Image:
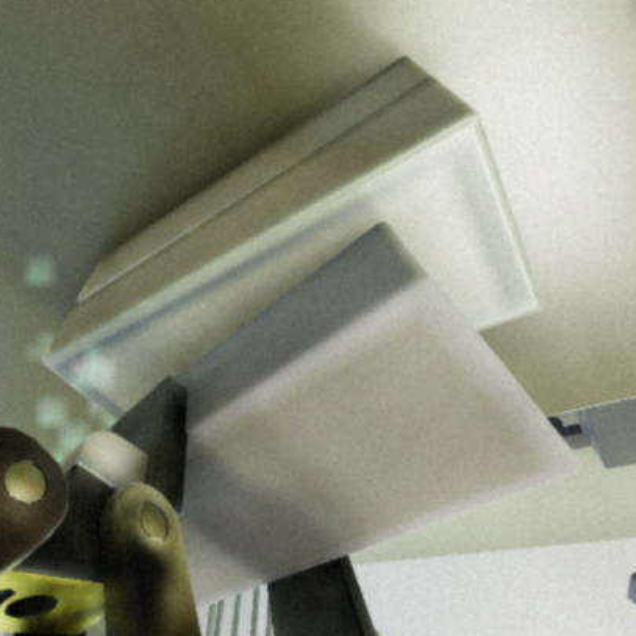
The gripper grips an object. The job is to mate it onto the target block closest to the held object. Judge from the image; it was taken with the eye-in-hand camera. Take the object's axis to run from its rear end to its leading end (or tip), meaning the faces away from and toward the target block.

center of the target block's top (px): [248, 341]
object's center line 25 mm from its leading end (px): [231, 505]
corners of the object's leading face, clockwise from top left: [51, 469], [382, 216], [509, 372], [161, 544]
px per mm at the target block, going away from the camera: 2.7
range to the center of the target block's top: 11.3 cm
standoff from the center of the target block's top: 11.1 mm
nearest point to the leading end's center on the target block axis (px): [245, 372]
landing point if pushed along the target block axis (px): [241, 399]
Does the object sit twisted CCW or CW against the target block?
It sits twisted 9.3° CCW.
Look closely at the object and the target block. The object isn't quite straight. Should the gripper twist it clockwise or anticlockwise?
clockwise
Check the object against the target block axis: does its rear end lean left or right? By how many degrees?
right, 0.3 degrees
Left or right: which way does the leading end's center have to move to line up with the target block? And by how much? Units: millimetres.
right, 0.2 mm
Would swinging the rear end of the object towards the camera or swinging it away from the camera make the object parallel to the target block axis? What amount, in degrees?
away, 10.2 degrees
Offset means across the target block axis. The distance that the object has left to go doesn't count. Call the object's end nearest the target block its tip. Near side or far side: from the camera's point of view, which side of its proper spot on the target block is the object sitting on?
Far side
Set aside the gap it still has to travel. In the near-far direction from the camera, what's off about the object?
It's too far from the camera.
